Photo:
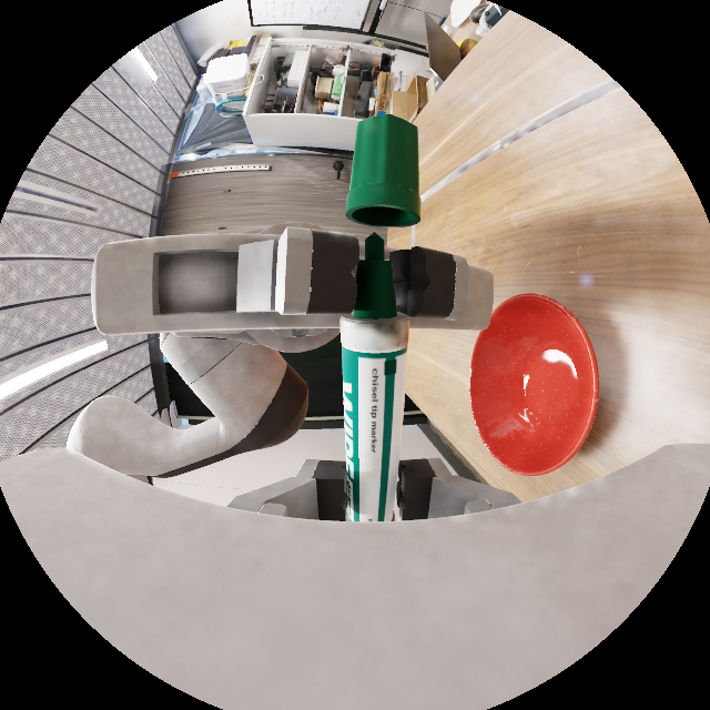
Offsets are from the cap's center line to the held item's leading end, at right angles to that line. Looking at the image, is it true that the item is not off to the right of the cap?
Yes
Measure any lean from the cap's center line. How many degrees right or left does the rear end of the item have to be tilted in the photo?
4° left.
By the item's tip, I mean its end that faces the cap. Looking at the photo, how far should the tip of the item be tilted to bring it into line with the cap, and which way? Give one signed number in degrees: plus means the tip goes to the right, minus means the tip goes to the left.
4°
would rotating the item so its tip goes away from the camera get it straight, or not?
yes
